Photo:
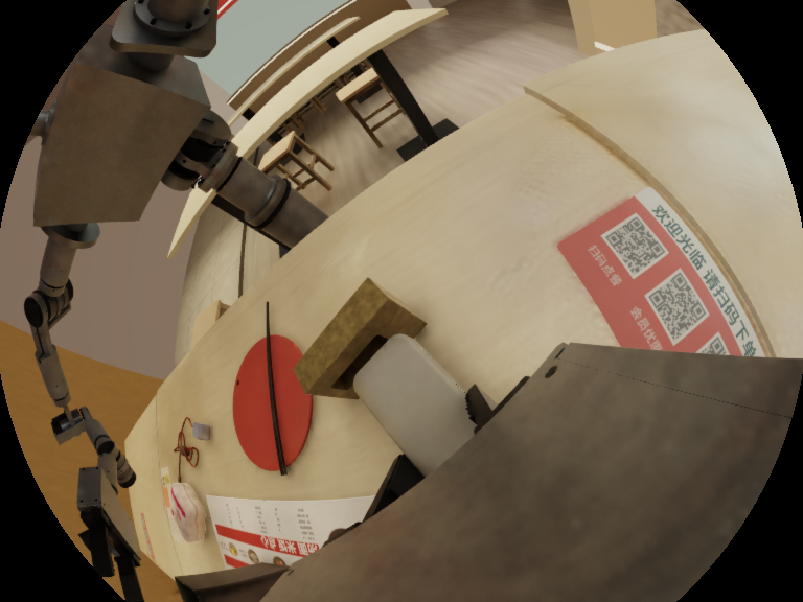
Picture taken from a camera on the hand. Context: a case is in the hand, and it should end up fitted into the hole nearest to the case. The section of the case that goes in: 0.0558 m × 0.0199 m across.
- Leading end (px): x=378, y=357
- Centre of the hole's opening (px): x=361, y=364
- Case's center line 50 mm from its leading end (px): x=422, y=408
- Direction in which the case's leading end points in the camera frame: [-0.62, -0.61, 0.50]
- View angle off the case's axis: 65 degrees
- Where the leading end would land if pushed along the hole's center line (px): x=370, y=346
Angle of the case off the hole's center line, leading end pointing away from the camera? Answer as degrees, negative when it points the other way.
-5
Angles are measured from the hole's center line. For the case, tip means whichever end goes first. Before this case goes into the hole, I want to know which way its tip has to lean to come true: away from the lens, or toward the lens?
Away from the lens
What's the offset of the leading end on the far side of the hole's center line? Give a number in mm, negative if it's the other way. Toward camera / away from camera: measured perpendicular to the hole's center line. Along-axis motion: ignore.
-13
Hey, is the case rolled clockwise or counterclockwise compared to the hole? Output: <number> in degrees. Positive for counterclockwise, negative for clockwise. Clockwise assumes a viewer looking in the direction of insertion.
-2
